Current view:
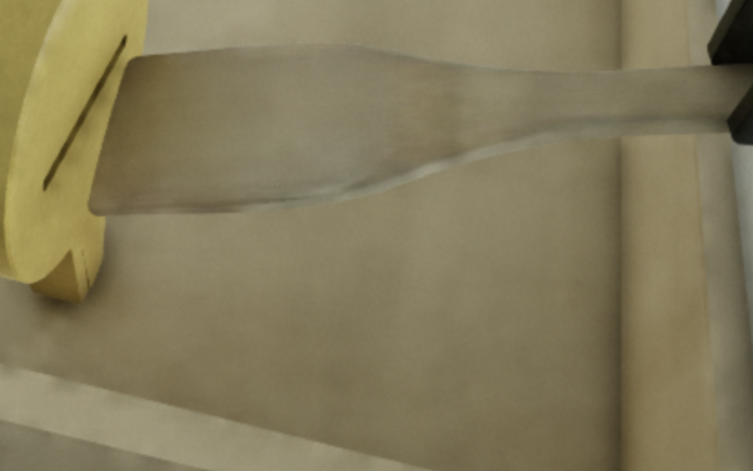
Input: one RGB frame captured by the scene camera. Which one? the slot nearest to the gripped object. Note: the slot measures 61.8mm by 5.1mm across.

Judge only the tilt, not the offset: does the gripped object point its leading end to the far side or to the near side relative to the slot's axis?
Far side
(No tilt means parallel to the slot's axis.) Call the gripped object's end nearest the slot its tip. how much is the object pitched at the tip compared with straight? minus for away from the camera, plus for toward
-8°
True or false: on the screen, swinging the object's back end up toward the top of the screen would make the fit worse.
True
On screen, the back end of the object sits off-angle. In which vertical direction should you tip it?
Down
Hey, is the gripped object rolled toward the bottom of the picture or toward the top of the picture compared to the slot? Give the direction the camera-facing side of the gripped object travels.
Down
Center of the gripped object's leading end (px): [106, 131]
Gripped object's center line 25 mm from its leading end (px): [192, 127]
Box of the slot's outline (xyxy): [42, 31, 126, 194]
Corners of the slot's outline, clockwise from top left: [126, 31], [126, 43], [43, 194], [42, 182]
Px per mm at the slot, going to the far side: 1.0
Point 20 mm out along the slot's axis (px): [156, 125]
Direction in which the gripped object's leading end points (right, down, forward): [-1.00, 0.05, 0.06]
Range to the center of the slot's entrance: 28.7 cm
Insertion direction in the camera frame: [-0.96, -0.27, -0.06]
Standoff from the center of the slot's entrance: 6.6 mm
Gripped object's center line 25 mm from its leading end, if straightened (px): [191, 154]
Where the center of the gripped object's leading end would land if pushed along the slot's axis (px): [83, 125]
